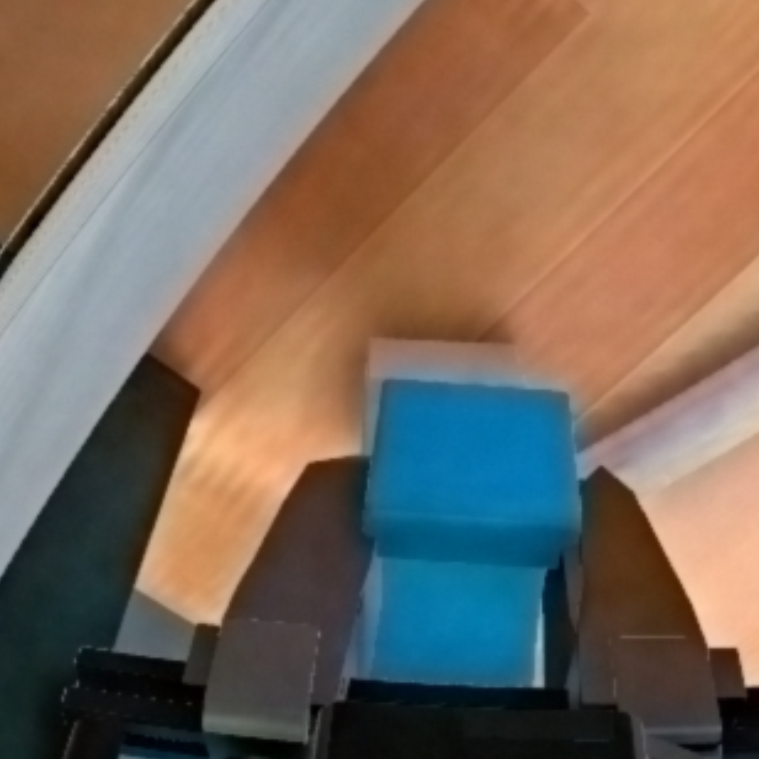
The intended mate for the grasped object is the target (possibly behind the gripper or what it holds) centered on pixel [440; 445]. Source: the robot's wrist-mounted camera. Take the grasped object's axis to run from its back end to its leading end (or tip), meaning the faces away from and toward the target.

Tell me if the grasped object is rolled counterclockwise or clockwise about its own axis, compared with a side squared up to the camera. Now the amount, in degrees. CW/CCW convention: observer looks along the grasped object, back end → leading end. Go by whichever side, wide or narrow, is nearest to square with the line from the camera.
4° clockwise

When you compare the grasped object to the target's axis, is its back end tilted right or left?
Left

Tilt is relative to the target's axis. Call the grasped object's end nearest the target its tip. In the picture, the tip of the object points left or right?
right

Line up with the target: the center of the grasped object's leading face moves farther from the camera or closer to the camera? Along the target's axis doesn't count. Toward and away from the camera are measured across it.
Farther

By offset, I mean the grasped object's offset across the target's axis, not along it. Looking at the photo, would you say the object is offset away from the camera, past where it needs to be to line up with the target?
No

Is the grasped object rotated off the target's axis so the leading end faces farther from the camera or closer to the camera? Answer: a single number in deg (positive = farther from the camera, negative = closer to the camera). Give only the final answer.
-5

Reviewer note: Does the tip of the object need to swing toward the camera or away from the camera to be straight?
The tip needs to swing 5° away from the camera.

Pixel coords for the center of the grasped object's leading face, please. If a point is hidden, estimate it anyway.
(460, 516)

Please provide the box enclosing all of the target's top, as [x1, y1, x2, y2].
[361, 376, 525, 505]

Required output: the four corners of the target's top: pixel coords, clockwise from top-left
(365, 376), (525, 380), (508, 505), (361, 503)

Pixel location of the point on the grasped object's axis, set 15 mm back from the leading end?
(458, 582)

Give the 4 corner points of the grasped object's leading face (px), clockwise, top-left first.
(382, 372), (570, 386), (522, 628), (371, 618)

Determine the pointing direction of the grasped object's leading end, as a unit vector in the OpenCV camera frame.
[0.03, -0.48, 0.88]

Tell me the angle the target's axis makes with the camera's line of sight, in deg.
37

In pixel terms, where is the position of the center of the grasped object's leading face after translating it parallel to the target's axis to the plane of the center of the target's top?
(451, 436)
